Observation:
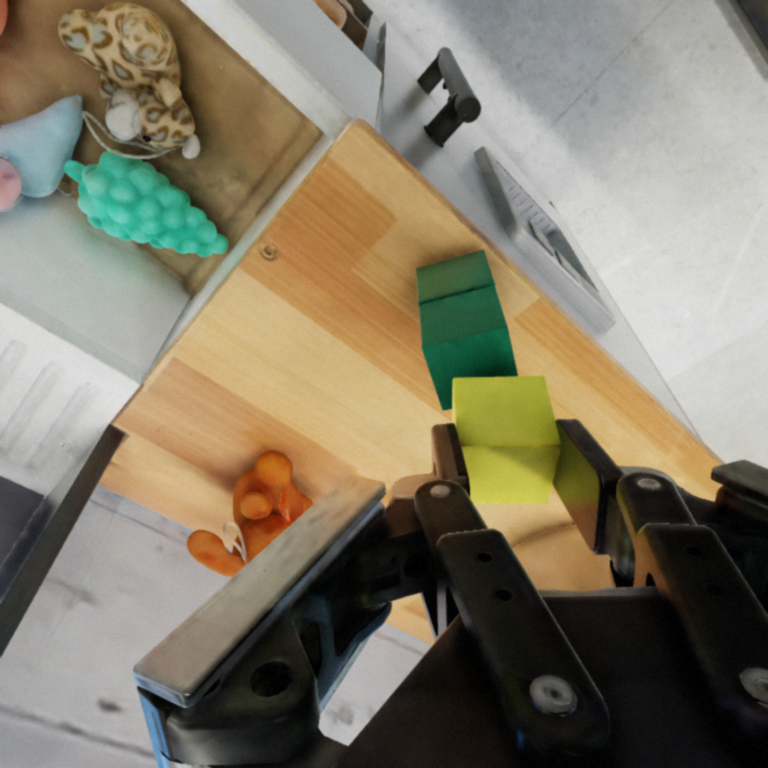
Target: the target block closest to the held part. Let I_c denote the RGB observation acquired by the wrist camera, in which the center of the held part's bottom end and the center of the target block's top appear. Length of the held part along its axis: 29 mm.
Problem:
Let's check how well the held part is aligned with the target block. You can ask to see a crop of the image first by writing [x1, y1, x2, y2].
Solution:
[350, 250, 600, 500]
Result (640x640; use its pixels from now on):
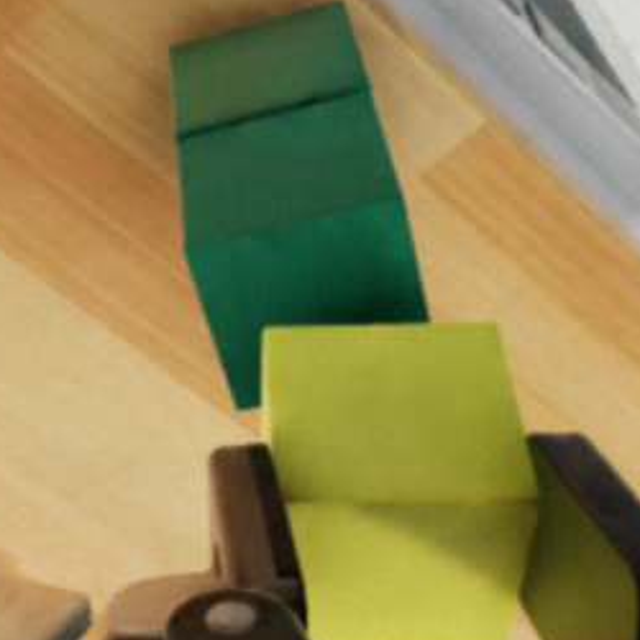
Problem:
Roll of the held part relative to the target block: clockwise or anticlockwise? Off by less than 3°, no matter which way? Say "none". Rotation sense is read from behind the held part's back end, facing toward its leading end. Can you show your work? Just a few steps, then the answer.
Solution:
Across its leading end, its midline runs from (261, 403) to (483, 400)
Matched to the target block, that would run from (263, 422) to (483, 381)
So it's rolled about 14° clockwise
Answer: Clockwise
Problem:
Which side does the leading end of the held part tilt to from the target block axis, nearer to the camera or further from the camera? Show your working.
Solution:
Leading end at (371, 402)
20 mm back along its center line: (388, 519)
If it were straight, that would be at (395, 509)
The difference has a component of 9.0 px further from the camera
At about 5.75 px/mm, that's 9.0 / 5.75 = 1.6 mm
Its back end leans asin(1.6 / 20) = 5° that way, so its leading end points nearer to the camera
Answer: Nearer
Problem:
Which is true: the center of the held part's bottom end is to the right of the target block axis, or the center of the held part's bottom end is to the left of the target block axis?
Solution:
Right
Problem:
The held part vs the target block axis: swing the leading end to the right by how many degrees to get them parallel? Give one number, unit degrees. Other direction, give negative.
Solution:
-3
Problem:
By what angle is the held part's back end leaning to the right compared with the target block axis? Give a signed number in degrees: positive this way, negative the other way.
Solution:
-3
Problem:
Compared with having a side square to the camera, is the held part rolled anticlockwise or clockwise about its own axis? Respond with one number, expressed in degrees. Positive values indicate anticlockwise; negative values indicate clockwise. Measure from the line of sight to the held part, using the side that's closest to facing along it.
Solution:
-10
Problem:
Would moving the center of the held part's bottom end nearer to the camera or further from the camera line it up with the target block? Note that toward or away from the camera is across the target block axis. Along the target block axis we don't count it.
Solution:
Nearer
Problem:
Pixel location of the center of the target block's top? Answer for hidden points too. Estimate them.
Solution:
(315, 312)
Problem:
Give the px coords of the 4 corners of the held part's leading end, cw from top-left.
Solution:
(263, 324), (498, 319), (470, 472), (259, 475)
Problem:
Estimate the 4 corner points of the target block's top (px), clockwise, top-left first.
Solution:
(181, 253), (405, 196), (441, 368), (236, 415)
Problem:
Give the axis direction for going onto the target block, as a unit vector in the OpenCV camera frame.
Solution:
[0.01, -0.62, 0.79]
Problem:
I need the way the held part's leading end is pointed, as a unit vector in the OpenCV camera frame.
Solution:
[0.04, -0.69, 0.73]
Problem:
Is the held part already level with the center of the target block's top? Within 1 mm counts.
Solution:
No
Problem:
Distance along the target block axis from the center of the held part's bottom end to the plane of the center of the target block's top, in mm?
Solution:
9.4 mm
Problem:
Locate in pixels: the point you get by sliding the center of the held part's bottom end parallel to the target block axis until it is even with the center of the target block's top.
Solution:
(361, 357)
